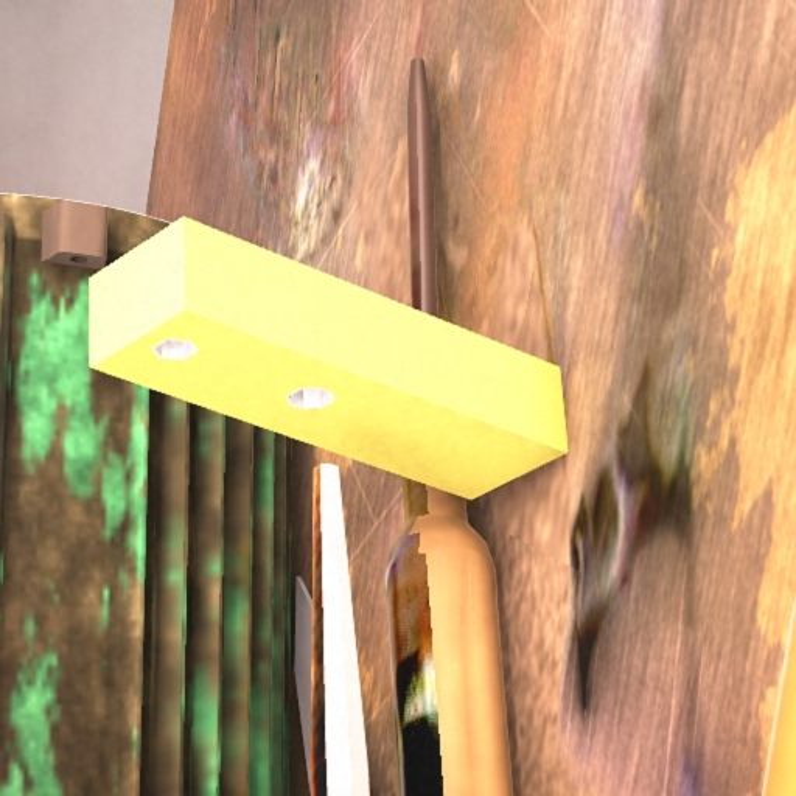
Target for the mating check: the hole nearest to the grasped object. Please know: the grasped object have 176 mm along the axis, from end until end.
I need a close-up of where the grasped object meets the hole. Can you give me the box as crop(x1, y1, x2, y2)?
crop(190, 300, 480, 590)
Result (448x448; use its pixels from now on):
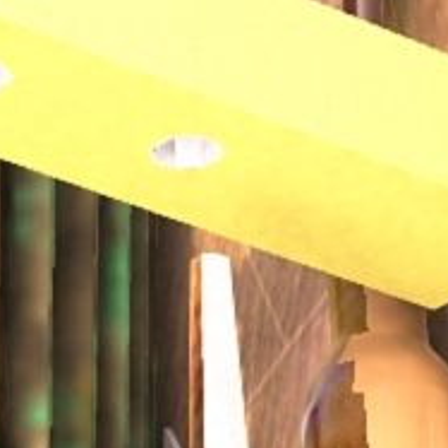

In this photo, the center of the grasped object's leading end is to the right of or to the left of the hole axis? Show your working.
Leading end at (210, 262), hole at (186, 152)
Gap along the axis ≈ 18.2 mm
Pushed straight in, it lands at (205, 150)
Its miss has a component of 19.6 px to the right
Scale that way ≈ 6.8 px/mm
Offset = 19.6 / 6.8 = 2.9 mm
Answer: right

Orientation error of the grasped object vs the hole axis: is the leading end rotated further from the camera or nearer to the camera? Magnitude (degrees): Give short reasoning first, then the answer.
If it were straight, the grasped object would be seen about 64° from end-on
It's seen about 65° from end-on
Its tail end leans 65 - 64 = 1° further from the camera, so its leading end points nearer to the camera
Answer: nearer, 1°
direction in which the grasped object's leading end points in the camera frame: [-0.05, -0.89, 0.45]
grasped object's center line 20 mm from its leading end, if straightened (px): (215, 388)
